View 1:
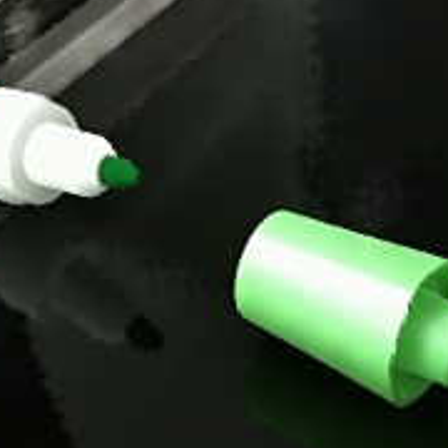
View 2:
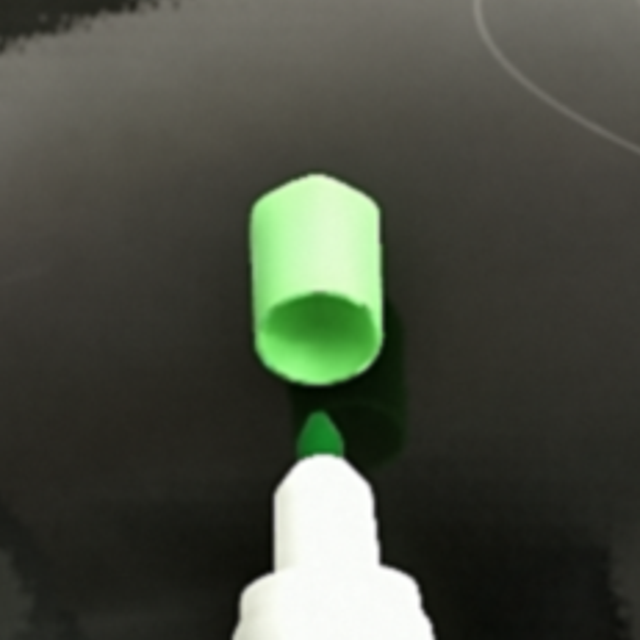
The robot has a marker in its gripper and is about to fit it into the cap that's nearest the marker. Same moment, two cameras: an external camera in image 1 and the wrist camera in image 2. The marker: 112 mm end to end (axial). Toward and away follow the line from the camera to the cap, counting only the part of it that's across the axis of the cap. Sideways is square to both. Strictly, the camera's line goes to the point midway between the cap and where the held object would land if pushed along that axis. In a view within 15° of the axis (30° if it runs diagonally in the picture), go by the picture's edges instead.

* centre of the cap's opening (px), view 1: (267, 265)
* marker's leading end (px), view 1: (138, 178)
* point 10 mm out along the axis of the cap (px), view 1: (205, 238)
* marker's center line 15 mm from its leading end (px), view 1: (64, 158)
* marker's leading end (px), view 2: (318, 415)
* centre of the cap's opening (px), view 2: (318, 340)
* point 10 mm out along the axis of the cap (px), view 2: (321, 398)
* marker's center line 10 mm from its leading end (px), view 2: (323, 505)
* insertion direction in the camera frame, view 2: [-0.09, -0.73, 0.68]
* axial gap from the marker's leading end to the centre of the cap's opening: 19.7 mm
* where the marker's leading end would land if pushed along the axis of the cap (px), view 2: (313, 291)
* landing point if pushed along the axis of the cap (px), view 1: (258, 227)
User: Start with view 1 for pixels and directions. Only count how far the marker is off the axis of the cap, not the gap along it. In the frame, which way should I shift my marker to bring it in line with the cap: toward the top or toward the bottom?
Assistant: bottom
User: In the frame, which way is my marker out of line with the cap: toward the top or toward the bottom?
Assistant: top
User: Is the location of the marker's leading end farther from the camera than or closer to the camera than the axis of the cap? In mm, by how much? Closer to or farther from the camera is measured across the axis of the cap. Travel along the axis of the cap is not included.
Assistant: 6.3 mm closer
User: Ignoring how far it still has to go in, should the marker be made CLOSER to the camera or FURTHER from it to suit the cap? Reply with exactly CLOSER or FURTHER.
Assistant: FURTHER
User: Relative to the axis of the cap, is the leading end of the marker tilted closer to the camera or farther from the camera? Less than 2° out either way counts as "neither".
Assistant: closer
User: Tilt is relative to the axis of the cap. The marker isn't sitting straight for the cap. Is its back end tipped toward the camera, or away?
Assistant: Away
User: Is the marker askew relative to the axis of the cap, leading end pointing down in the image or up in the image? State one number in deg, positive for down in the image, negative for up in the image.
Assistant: -6
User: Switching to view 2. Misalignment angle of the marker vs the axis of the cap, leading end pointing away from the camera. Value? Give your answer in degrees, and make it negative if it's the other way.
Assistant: -11
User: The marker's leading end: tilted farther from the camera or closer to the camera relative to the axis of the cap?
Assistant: closer
